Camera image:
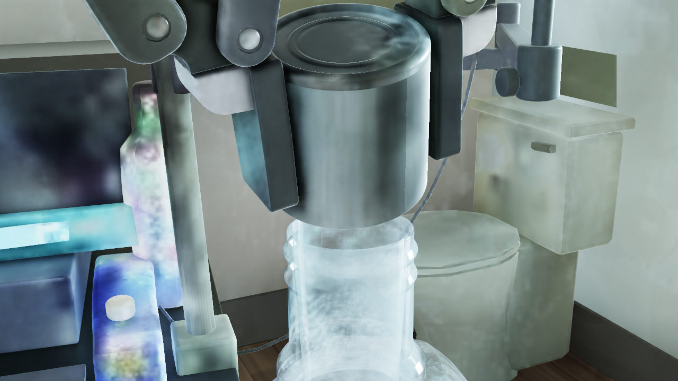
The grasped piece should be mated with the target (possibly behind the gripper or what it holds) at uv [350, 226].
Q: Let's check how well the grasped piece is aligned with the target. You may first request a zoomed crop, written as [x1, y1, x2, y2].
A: [130, 0, 480, 350]
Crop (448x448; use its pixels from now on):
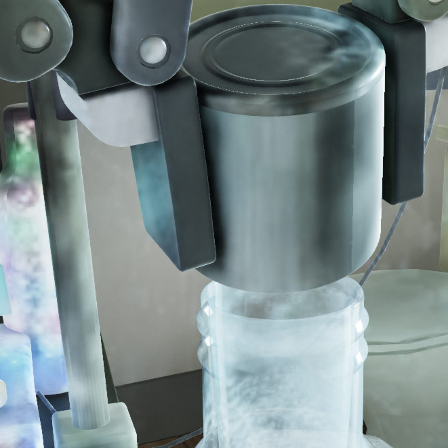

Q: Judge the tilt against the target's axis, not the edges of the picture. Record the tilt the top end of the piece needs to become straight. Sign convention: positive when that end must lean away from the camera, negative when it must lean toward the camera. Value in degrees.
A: 20°

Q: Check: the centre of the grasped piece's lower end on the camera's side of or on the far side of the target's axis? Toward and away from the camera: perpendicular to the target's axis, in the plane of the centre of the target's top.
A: Far side

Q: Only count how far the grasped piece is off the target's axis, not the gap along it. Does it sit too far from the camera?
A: Yes.

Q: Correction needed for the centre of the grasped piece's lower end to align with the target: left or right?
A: Right

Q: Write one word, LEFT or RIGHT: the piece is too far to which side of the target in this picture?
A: LEFT
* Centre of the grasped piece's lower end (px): (277, 229)
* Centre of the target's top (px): (282, 290)
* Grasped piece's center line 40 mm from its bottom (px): (274, 56)
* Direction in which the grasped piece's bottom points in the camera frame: [0.02, 0.79, 0.62]
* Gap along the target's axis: 12.8 mm
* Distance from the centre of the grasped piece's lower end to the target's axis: 2.7 mm
